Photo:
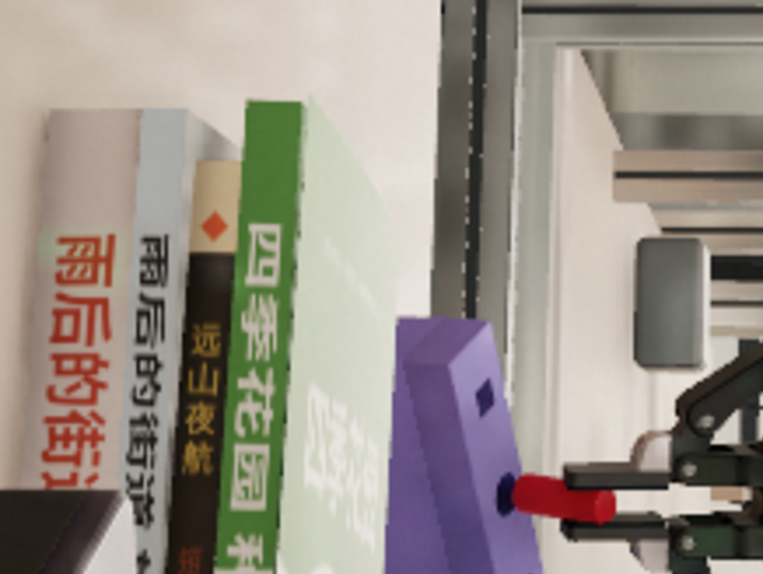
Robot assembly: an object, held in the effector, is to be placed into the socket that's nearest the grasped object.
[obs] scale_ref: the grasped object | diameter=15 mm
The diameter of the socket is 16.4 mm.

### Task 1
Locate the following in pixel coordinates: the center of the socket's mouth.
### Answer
[506, 494]

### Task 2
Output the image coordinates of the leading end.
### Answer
[522, 492]

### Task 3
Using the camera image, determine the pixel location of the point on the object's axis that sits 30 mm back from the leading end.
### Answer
[586, 502]

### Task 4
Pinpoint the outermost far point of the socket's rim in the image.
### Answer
[517, 496]

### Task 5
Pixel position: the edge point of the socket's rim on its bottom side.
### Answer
[503, 517]

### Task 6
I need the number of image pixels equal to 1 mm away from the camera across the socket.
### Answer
1.3

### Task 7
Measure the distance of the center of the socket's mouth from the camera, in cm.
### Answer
120.9 cm

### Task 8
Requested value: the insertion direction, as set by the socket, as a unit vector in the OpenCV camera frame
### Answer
[-0.90, 0.00, 0.44]

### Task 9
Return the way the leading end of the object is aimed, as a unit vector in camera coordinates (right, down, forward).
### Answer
[-0.84, 0.01, 0.54]

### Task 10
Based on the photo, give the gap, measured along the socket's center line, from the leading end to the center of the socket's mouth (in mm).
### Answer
6 mm

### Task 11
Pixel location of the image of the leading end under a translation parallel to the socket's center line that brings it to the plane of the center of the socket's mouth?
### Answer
[509, 491]

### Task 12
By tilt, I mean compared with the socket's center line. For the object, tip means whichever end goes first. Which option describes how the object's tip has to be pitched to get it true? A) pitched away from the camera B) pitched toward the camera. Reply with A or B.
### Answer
B

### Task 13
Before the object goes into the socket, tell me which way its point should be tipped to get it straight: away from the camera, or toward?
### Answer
Toward

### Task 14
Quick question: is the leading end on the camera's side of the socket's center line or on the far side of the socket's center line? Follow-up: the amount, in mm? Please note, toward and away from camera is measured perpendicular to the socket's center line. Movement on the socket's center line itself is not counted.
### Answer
Hard to tell from this view: somewhere between 7 mm to the camera's side and 5 mm to the far side. I'd look again from closer, or from another side.

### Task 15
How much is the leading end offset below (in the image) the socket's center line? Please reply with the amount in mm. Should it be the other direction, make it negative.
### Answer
-2
